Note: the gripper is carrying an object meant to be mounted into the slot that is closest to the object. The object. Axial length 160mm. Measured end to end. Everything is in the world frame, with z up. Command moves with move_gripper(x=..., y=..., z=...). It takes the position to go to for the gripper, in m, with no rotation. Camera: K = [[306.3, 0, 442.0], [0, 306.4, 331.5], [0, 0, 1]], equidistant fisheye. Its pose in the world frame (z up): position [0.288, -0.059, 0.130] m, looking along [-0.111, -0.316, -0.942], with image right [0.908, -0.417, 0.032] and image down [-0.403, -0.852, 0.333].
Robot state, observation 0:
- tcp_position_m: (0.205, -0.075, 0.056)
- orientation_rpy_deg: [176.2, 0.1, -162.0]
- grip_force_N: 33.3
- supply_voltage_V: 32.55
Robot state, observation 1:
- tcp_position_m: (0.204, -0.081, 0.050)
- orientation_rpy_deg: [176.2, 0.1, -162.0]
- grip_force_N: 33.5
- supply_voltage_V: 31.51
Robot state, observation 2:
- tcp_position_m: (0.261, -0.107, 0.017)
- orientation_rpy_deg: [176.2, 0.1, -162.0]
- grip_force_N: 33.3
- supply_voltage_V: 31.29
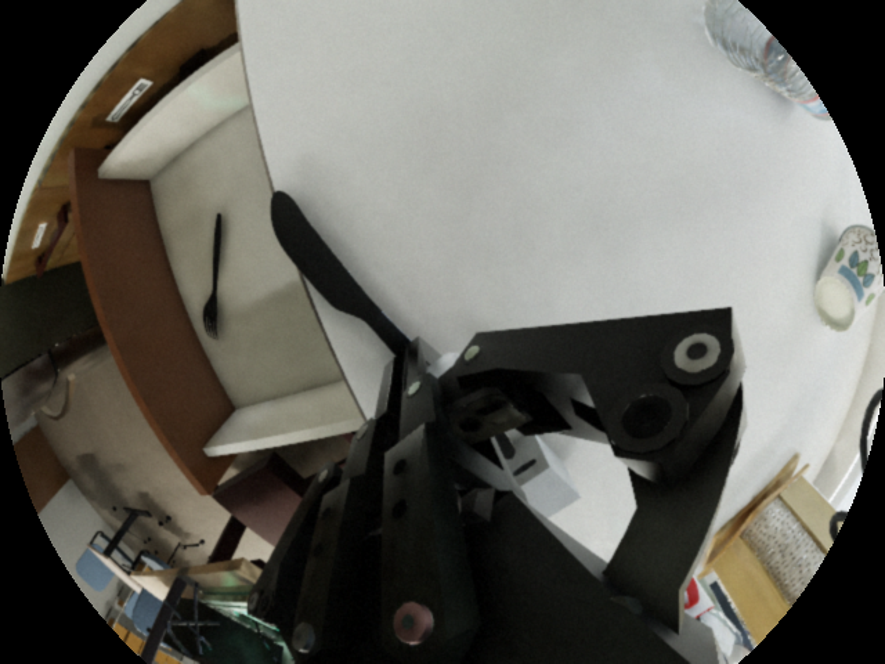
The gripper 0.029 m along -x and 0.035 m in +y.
move_gripper(x=0.232, y=-0.072, z=0.017)
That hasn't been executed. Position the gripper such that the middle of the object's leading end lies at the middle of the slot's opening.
move_gripper(x=0.264, y=-0.120, z=0.015)
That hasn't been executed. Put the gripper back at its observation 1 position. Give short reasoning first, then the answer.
Now at (0.261, -0.107, 0.017)
Move by (-0.057, 0.026, 0.033)
x: 0.261 - 0.057 = 0.204
y: -0.107 + 0.026 = -0.081
z: 0.017 + 0.033 = 0.050
Final answer: move_gripper(x=0.204, y=-0.081, z=0.050)
